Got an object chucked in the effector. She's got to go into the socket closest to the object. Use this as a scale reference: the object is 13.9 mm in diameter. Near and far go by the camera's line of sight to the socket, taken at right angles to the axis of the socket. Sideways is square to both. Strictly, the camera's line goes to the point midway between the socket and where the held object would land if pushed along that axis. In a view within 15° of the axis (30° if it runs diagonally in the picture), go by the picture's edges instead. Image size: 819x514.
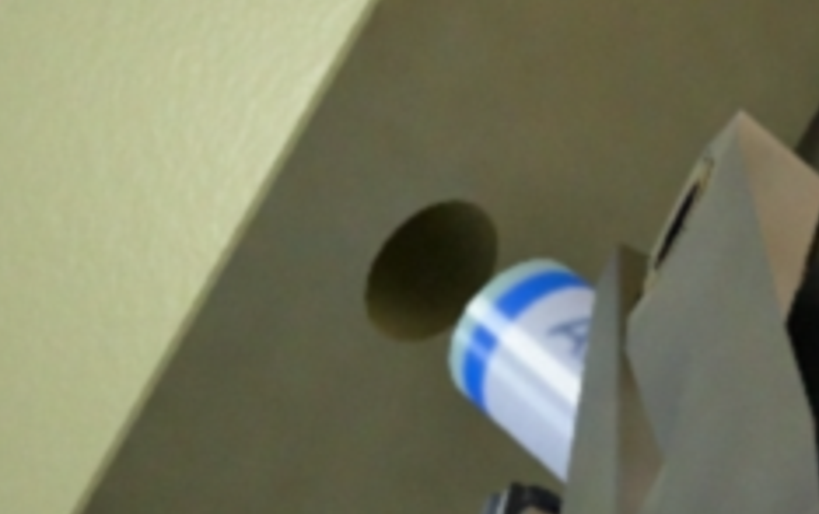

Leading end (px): [512, 327]
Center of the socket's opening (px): [432, 272]
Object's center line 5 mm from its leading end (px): [547, 356]
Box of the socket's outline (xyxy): [364, 200, 498, 342]
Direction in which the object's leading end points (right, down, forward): [-0.61, -0.46, 0.65]
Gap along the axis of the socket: 14.3 mm
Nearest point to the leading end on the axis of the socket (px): [525, 349]
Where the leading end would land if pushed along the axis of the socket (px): [419, 251]
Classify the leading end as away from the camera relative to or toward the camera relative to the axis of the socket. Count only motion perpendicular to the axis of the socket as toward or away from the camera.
Toward
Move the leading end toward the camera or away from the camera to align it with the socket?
Away
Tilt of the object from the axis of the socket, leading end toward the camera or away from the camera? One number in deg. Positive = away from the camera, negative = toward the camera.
-1
